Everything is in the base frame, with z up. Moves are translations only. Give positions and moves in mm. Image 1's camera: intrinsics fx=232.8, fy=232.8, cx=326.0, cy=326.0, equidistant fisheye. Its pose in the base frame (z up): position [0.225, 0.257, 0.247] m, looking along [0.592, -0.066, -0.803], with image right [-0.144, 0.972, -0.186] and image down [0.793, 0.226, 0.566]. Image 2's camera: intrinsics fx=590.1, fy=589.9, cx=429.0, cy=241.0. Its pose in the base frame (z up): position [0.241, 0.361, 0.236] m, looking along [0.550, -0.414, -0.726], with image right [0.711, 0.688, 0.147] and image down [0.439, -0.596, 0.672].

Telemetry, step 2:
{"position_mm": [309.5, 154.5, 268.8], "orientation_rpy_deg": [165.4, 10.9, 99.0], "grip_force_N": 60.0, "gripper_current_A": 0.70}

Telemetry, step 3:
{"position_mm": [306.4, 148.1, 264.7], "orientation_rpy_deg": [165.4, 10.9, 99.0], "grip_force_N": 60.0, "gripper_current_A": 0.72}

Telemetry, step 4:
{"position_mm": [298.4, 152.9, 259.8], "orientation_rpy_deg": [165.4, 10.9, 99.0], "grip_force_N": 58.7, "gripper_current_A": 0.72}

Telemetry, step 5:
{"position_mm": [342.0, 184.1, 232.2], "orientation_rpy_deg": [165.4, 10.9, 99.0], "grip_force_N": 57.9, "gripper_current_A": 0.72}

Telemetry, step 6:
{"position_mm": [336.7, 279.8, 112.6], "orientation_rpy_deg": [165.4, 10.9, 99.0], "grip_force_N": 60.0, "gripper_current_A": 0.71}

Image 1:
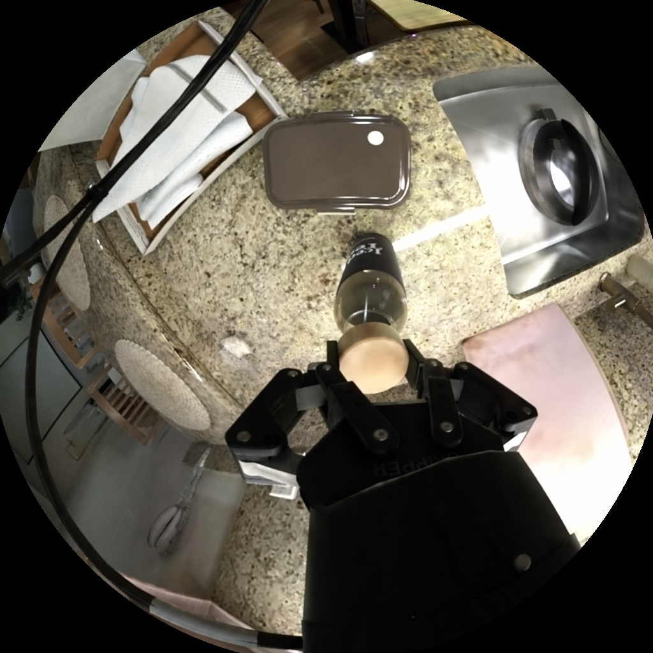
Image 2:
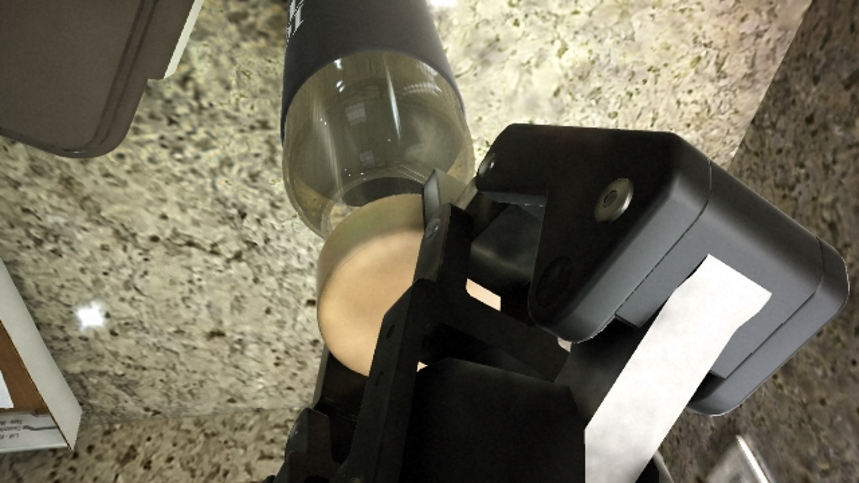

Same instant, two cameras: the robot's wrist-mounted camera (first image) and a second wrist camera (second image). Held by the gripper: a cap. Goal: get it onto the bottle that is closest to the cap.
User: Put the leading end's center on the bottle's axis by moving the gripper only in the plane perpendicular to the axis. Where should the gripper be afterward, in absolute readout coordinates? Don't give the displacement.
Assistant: [334.3, 278.6, 112.6]
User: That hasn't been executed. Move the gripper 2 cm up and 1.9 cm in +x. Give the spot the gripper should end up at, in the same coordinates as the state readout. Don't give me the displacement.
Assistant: [355.7, 279.8, 132.6]
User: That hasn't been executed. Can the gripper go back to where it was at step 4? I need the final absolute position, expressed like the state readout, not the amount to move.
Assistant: [298.4, 152.9, 259.8]
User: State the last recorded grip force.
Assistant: 60.0 N
